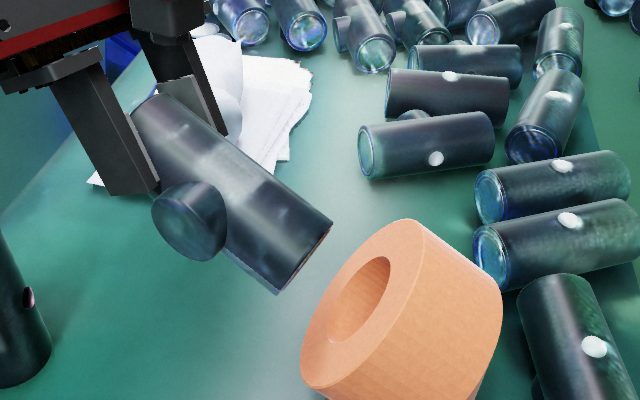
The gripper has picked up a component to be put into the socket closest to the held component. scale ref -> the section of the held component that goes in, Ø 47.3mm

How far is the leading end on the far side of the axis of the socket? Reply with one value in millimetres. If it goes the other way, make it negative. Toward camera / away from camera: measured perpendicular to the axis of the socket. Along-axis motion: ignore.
-5.4
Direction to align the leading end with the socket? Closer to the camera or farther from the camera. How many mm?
farther, 5.4 mm
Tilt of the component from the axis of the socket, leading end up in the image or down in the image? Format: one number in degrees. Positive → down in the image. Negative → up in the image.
3.8
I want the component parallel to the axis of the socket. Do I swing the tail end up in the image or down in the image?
down
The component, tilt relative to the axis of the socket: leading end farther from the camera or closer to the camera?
closer
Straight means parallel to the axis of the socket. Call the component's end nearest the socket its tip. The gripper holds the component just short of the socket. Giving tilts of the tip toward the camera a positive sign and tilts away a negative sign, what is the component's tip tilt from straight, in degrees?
+16.8°
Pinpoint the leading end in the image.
(306, 260)
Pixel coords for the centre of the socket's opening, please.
(357, 298)
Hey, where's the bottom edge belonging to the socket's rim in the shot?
(329, 340)
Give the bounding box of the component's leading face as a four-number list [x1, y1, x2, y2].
[277, 223, 335, 297]
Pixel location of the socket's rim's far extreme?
(343, 288)
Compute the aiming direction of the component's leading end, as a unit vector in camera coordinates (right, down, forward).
[0.79, 0.61, -0.06]
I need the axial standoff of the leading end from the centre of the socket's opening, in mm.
36.2 mm
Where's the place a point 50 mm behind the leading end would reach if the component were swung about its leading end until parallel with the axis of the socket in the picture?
(225, 204)
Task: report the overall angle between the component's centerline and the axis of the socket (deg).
17.2 deg
